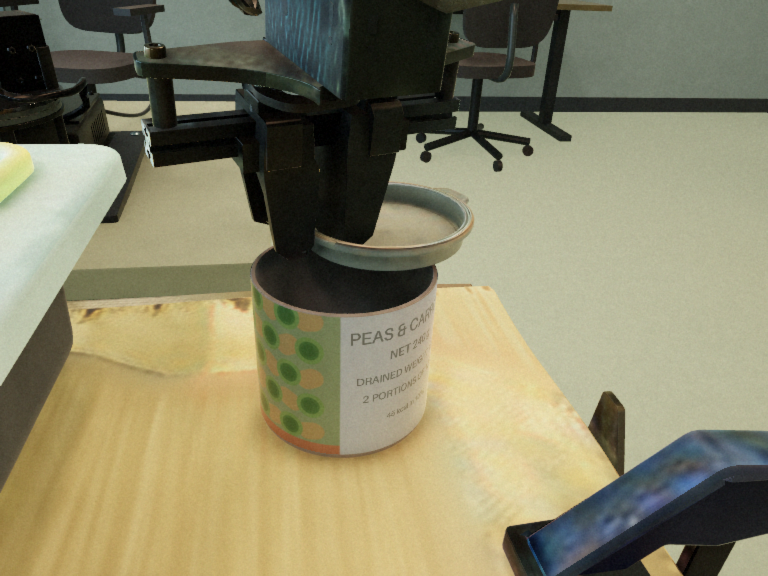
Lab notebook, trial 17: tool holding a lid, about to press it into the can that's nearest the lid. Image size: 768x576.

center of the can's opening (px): [344, 267]
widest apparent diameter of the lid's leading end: 159 px
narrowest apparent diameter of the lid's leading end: 66 px
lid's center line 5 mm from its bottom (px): [384, 221]
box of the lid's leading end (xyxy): [304, 204, 462, 271]
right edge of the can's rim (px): [433, 270]
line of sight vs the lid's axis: 65°
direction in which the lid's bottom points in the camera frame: [-0.03, 0.87, 0.50]
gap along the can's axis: 2.6 mm
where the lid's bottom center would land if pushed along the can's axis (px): [383, 240]
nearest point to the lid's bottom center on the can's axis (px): [344, 260]
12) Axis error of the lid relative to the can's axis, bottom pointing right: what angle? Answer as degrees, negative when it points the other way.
1
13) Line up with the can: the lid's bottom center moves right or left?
left
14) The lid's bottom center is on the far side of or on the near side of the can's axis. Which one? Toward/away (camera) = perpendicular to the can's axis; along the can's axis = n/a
far side
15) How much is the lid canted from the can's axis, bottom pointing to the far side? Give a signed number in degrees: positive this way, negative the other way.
1
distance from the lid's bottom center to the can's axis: 26.6 mm
